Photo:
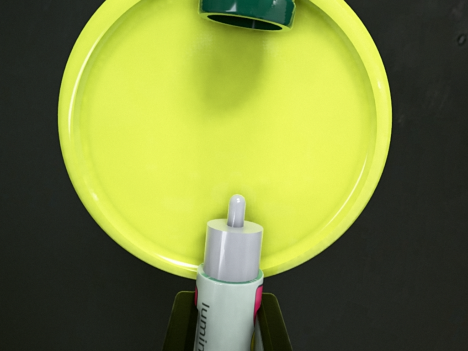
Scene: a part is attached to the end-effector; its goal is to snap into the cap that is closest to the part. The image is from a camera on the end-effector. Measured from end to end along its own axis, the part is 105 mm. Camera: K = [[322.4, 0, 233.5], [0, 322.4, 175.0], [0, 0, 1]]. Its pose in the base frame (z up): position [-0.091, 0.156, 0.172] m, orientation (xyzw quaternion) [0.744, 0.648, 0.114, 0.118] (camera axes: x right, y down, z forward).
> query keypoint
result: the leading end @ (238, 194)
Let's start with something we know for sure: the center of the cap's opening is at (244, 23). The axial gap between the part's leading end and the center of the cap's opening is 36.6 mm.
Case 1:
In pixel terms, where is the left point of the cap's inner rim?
(207, 17)
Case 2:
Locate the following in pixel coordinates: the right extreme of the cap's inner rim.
(282, 29)
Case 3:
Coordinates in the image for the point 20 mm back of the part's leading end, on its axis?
(230, 275)
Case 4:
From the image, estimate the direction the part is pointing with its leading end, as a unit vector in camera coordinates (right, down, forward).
[0.09, -0.99, -0.09]
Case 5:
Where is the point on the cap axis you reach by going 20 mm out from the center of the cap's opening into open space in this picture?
(230, 123)
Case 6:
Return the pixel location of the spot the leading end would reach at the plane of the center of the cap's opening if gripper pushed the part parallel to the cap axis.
(265, 27)
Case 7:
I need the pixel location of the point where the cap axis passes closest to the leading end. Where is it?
(219, 194)
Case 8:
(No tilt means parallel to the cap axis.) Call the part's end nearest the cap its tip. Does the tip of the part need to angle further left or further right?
Further right
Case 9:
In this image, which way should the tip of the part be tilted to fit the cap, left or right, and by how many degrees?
Right, 4 degrees
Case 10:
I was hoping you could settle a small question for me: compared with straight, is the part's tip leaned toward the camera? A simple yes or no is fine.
No
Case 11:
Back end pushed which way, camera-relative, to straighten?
Away from the camera.
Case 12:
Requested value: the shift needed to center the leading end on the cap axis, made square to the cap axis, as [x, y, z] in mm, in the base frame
[-1.2, -4.2, 1.6]
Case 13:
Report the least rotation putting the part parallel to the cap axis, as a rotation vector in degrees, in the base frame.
[4, 13, -3]
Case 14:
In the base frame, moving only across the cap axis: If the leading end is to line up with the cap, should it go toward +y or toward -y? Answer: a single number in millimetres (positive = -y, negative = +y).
+4.2
